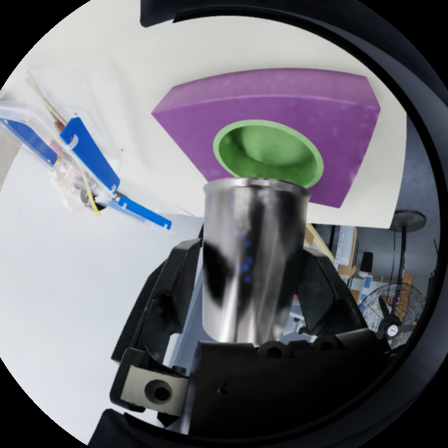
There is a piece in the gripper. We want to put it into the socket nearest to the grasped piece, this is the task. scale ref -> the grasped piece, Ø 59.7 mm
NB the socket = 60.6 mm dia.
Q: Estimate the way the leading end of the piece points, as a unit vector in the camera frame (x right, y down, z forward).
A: [0.08, -1.00, 0.05]
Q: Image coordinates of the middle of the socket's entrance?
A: (266, 163)
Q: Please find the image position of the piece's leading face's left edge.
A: (204, 190)
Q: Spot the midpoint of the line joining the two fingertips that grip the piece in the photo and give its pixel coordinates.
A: (251, 242)
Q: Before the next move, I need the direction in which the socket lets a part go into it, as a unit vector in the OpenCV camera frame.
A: [0.32, -0.92, 0.22]
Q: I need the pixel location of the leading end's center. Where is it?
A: (256, 193)
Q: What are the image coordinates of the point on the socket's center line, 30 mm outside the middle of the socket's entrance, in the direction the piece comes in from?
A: (253, 207)
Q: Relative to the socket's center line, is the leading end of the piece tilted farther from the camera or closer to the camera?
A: Closer
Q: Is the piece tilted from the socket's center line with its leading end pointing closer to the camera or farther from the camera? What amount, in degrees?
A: Closer, 11.7 degrees
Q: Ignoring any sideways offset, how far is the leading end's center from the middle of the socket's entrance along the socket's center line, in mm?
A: 21.1 mm
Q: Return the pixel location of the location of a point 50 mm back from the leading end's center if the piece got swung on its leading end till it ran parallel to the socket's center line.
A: (228, 282)
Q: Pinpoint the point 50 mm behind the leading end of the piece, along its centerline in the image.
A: (249, 283)
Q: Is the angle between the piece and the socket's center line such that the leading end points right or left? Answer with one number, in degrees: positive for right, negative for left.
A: -12.8
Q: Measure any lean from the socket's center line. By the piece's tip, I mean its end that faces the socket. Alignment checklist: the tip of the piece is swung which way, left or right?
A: left
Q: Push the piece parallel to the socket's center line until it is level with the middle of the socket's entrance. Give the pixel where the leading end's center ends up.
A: (265, 163)
